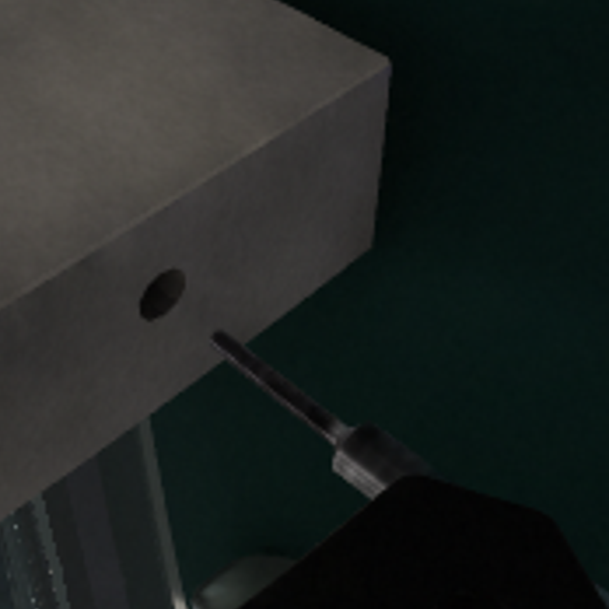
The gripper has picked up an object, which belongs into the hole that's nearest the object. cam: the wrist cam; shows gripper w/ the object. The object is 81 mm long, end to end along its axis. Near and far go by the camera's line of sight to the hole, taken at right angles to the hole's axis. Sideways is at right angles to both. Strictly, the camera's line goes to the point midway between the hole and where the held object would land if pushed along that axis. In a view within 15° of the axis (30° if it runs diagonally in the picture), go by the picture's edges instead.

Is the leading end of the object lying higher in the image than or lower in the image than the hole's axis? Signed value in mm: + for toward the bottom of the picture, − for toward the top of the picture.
0.0
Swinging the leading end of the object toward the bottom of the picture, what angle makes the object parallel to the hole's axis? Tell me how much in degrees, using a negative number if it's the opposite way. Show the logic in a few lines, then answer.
Leading end at (214, 336)
20 mm back along its center line: (361, 451)
If it were straight, that would be at (362, 450)
The difference has a component of 1.9 px toward the bottom of the picture
At about 10.72 px/mm, that's 1.9 / 10.72 = 0.2 mm
Its back end leans asin(0.2 / 20) = 1° that way, so its leading end points toward the top of the picture
Final answer: 1
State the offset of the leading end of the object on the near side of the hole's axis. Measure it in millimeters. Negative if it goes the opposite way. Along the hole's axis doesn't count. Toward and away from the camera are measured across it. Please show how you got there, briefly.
Leading end at (214, 336), hole at (162, 294)
Gap along the axis ≈ 6.5 mm
Pushed straight in, it lands at (171, 302)
Its miss has a component of 12.0 px to the far side
Scale that way ≈ 5.09 px/mm
Offset = 12.0 / 5.09 = 2.4 mm
Final answer: -2.4
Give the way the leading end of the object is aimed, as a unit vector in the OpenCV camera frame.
[-0.69, -0.43, 0.58]
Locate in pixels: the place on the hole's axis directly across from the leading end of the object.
(205, 328)
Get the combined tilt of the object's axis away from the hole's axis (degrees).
1°
